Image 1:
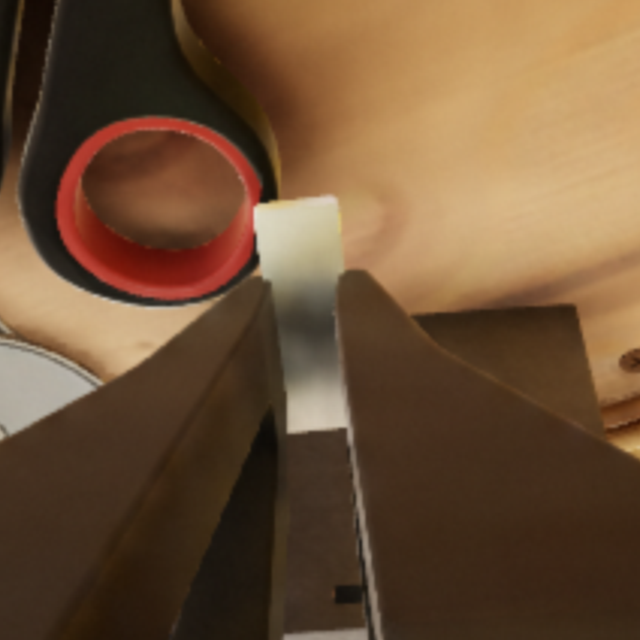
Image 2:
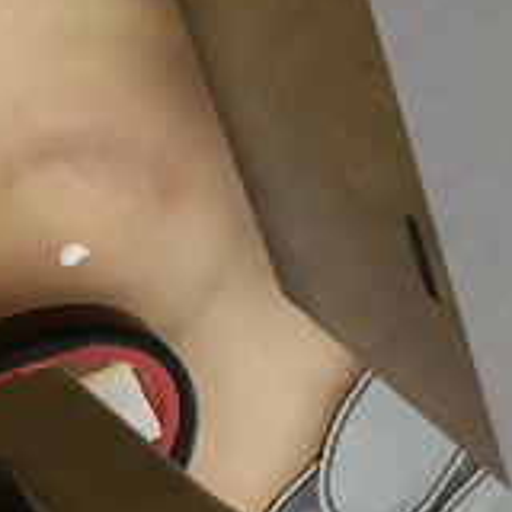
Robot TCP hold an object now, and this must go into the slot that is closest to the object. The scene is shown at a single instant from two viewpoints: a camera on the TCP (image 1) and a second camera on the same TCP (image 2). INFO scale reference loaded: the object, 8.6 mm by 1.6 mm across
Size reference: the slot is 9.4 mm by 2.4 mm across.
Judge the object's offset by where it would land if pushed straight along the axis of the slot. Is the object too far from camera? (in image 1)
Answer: Yes
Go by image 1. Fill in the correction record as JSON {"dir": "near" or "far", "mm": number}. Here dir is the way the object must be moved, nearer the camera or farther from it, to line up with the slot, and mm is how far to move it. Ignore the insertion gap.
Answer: {"dir": "near", "mm": 7.9}
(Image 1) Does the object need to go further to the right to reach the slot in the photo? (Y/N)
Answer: Y
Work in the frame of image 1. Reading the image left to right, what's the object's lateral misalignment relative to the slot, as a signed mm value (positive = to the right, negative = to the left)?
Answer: -4.1 mm
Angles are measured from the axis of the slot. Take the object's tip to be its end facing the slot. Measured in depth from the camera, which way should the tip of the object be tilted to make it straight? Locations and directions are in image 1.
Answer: Away from the camera
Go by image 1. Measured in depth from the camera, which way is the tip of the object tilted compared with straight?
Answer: Toward the camera
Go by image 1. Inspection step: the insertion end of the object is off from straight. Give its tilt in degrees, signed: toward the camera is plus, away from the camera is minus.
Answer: 14°
